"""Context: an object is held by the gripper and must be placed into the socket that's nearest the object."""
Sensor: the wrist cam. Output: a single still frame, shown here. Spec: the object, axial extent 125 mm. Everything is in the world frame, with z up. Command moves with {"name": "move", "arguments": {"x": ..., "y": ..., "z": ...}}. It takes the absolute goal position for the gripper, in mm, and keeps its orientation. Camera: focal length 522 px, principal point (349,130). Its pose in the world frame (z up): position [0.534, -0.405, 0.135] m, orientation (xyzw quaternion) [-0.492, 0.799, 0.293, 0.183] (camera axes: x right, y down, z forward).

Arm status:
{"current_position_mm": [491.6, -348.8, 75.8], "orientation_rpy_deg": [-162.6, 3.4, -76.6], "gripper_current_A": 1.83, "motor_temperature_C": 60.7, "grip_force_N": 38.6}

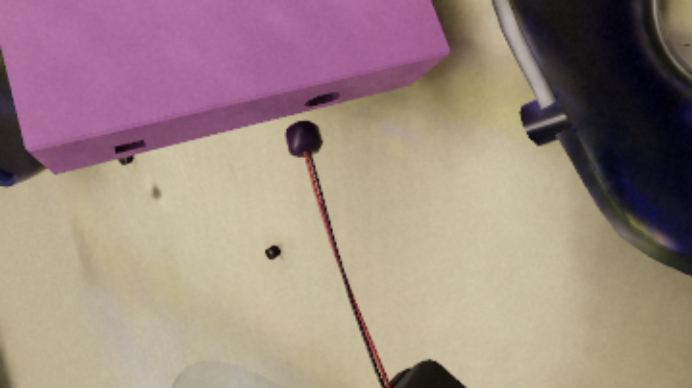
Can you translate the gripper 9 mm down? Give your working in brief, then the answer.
Now at [491.6, -348.8, 75.8]
Move by [0.0, 0.0, -9.0]
x: 491.6 + 0.0 = 491.6
y: -348.8 + 0.0 = -348.8
z: 75.8 - 9.0 = 66.8
Answer: {"name": "move", "arguments": {"x": 491.6, "y": -348.8, "z": 66.8}}
